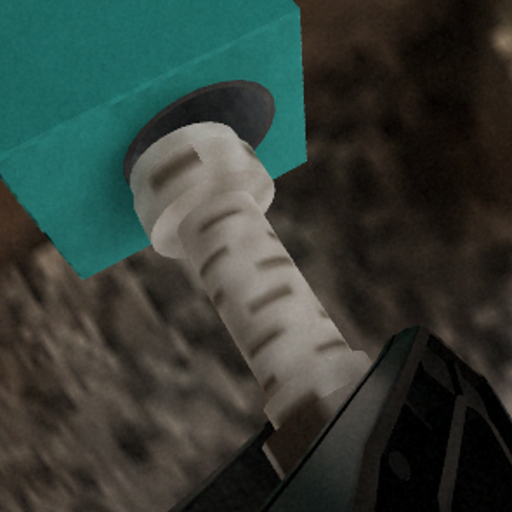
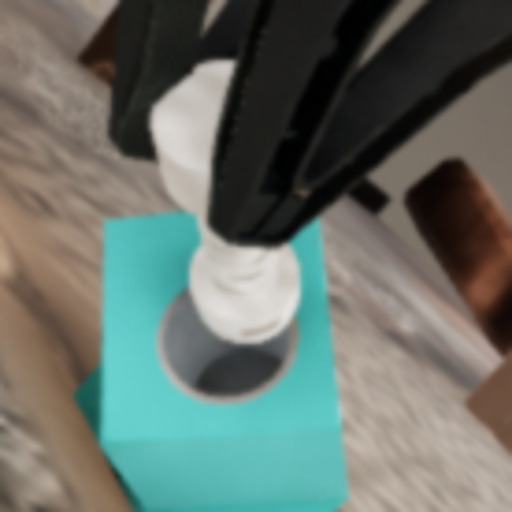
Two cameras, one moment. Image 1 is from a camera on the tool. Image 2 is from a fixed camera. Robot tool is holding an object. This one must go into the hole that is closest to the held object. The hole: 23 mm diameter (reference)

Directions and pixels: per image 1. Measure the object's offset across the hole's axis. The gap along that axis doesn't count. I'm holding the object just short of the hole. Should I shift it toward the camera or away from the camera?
I should shift it away from the camera.
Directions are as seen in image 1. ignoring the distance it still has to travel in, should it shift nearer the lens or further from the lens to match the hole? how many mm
further from the lens, 5.1 mm
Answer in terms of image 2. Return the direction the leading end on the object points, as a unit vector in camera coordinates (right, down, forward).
[0.17, 0.52, 0.84]
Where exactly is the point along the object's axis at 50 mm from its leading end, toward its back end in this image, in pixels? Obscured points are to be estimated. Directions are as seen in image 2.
(222, 123)
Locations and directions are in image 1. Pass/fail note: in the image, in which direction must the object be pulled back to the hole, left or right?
Right
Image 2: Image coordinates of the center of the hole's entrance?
(226, 336)
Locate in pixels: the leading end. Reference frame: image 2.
(247, 301)
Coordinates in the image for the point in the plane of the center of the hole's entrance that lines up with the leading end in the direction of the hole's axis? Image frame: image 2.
(250, 312)
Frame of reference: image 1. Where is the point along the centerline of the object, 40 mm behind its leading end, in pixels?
(330, 407)
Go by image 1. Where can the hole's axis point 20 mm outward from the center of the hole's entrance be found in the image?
(267, 247)
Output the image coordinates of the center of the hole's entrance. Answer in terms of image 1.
(201, 142)
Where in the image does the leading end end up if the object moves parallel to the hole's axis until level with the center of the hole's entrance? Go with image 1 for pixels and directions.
(170, 139)
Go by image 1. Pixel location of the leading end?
(183, 162)
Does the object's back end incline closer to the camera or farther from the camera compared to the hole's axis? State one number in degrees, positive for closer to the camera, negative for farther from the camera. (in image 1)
3
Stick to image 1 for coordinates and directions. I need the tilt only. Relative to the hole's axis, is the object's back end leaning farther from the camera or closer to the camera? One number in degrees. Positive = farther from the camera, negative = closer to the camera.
-3
